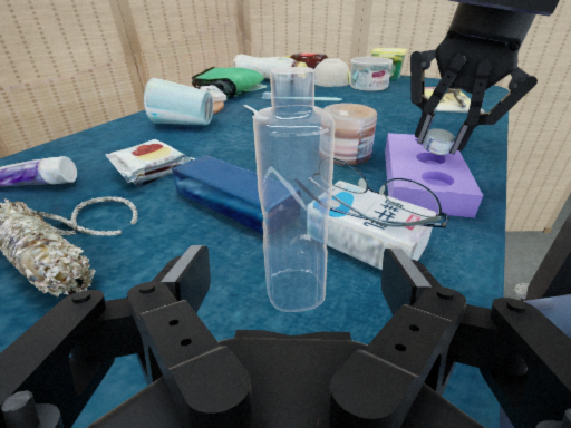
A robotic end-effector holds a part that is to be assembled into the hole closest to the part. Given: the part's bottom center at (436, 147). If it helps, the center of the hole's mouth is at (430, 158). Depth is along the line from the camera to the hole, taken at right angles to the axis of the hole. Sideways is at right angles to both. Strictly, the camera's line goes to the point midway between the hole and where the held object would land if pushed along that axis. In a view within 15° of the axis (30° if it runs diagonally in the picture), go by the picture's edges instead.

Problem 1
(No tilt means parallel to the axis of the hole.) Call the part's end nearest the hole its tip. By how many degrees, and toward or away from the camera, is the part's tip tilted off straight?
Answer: 5.5 degrees, away from the camera.
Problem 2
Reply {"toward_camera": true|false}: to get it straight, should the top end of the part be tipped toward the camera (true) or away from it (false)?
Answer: {"toward_camera": false}
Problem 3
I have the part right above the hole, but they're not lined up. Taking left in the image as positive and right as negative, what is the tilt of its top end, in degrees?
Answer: -6.7°
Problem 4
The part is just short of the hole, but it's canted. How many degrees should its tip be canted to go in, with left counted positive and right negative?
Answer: -6.7°
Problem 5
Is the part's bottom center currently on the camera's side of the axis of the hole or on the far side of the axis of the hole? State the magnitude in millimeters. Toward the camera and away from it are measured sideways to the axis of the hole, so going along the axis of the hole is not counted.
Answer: Unclear from this view: probably between 4.0 mm to the camera's side and 11.0 mm to the far side. I'd look again from closer, or from another side.
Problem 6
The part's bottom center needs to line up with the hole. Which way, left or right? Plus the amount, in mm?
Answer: 3.2 mm left
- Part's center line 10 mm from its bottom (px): (438, 140)
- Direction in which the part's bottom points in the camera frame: [-0.05, 0.74, 0.67]
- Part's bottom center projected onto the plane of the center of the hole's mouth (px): (433, 157)
